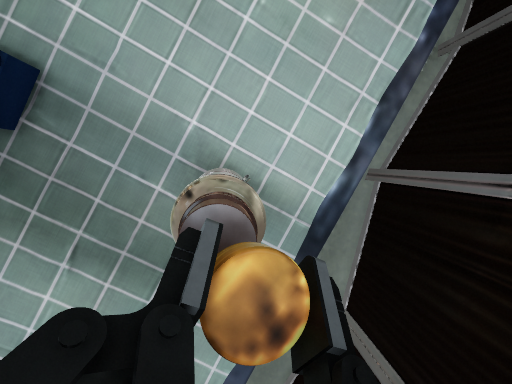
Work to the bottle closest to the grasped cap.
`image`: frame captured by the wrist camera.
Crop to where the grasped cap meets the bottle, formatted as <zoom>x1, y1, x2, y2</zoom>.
<zoom>130, 140, 370, 380</zoom>
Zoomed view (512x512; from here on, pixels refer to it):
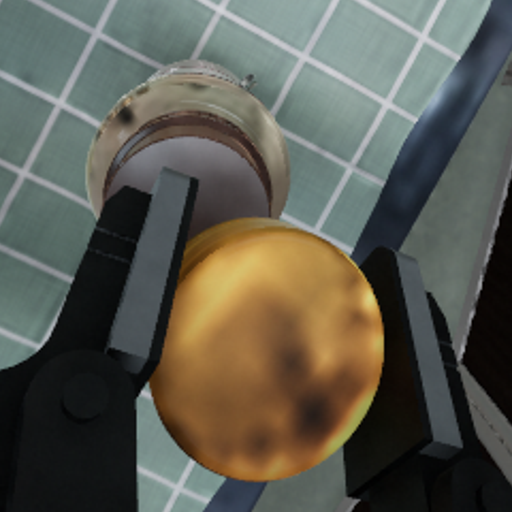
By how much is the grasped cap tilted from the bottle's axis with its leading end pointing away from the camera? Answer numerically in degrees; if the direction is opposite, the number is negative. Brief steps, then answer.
Leading end at (250,325)
10 mm back along its center line: (264,341)
If it were straight, that would be at (255,354)
The difference has a component of 10.9 px closer to the camera
At about 5.64 px/mm, that's 10.9 / 5.64 = 1.9 mm
Its rear end leans asin(1.9 / 10) = 11° that way, so its leading end points farther from the camera
Answer: 11
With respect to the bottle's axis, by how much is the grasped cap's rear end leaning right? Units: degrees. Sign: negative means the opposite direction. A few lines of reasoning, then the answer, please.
Leading end at (250,325)
10 mm back along its center line: (264,341)
If it were straight, that would be at (255,354)
The difference has a component of 10.1 px right
At about 5.96 px/mm, that's 10.1 / 5.96 = 1.7 mm
Its rear end leans asin(1.7 / 10) = 10° that way, so its leading end points left
Answer: 10
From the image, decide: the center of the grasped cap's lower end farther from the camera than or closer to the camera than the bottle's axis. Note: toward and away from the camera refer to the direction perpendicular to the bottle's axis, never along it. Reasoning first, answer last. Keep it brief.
Leading end at (250,325), bottle at (187,218)
Gap along the axis ≈ 13.5 mm
Pushed straight on, it lands at (245,294)
Its miss has a component of 79.7 px farther from the camera
Scale that way ≈ 4.68 px/mm
Offset = 79.7 / 4.68 = 17.0 mm
Answer: farther
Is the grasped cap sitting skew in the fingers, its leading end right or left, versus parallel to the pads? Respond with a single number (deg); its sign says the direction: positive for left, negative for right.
0
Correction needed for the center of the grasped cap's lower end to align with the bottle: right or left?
left
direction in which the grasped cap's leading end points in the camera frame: [-0.27, 0.09, 0.96]
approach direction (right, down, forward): [-0.11, -0.11, 0.99]
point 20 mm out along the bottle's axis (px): (183,254)
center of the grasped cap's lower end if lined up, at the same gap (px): (184,241)
